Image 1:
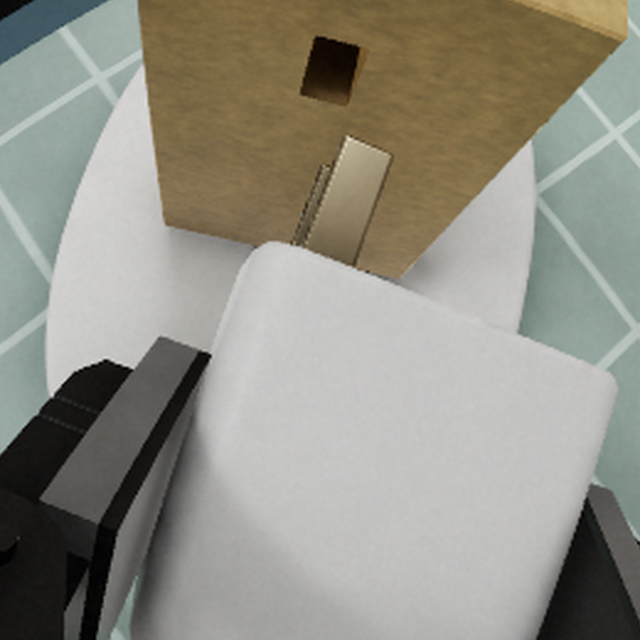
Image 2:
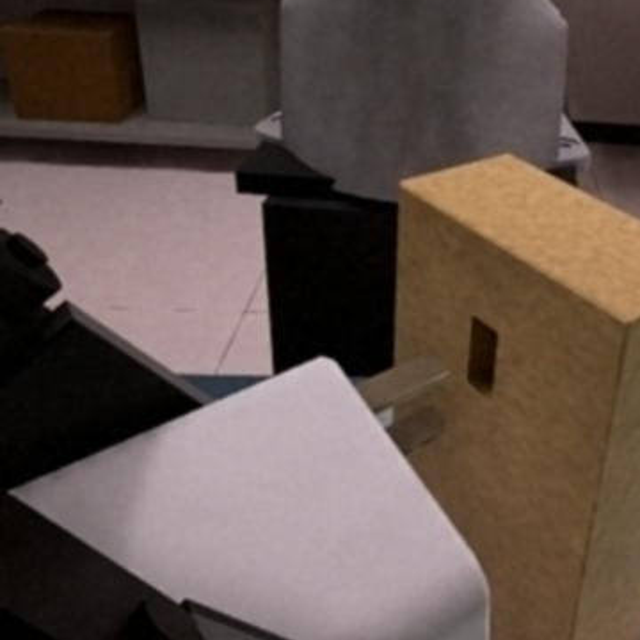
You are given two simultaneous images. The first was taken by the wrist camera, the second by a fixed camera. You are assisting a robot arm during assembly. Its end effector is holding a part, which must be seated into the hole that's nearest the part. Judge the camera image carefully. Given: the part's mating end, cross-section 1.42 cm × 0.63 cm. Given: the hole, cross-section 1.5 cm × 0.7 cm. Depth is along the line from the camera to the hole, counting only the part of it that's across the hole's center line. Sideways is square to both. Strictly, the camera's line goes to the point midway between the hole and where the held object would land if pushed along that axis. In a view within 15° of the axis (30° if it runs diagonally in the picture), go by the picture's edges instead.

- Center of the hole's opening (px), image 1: (332, 73)
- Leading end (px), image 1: (355, 159)
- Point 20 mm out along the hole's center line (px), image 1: (300, 207)
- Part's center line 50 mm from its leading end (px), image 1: (218, 554)
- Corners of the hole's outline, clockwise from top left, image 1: (315, 34), (370, 49), (346, 107), (298, 95)
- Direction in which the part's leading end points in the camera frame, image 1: [0.32, -0.94, 0.12]
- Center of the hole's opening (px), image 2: (481, 358)
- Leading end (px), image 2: (442, 391)
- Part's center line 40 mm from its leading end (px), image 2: (187, 517)
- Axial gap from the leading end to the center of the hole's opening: 13.1 mm
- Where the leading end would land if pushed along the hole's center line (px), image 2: (502, 361)
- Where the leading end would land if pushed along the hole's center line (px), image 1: (373, 74)

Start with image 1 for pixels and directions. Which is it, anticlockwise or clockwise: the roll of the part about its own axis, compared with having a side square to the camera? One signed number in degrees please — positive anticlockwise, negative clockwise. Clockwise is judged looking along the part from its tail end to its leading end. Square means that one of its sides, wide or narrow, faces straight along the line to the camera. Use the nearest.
-8

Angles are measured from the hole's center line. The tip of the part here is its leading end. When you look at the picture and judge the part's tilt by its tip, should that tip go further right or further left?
The tip should go further left.

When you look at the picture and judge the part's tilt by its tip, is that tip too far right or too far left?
The tip is too far right.

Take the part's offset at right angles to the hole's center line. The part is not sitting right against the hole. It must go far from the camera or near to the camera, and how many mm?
Far from the camera, by 1.9 mm.

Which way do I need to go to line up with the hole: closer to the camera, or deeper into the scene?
Deeper into the scene.

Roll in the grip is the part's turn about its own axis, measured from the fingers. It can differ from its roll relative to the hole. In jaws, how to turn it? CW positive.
-7°

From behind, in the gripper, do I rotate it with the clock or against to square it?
against

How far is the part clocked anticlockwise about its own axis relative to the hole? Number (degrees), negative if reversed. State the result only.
-5

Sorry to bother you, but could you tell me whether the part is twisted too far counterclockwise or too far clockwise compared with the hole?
Clockwise

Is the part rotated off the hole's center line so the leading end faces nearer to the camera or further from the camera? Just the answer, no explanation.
Nearer

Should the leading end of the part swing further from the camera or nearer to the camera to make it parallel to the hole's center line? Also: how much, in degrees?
Further, 8°

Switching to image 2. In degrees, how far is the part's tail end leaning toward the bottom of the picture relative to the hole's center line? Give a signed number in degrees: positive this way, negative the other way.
0

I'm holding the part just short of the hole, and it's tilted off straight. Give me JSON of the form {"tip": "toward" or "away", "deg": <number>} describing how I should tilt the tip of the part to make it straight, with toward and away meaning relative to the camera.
{"tip": "away", "deg": 11}

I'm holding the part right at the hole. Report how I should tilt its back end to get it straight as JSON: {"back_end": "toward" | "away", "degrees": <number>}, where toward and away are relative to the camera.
{"back_end": "toward", "degrees": 11}
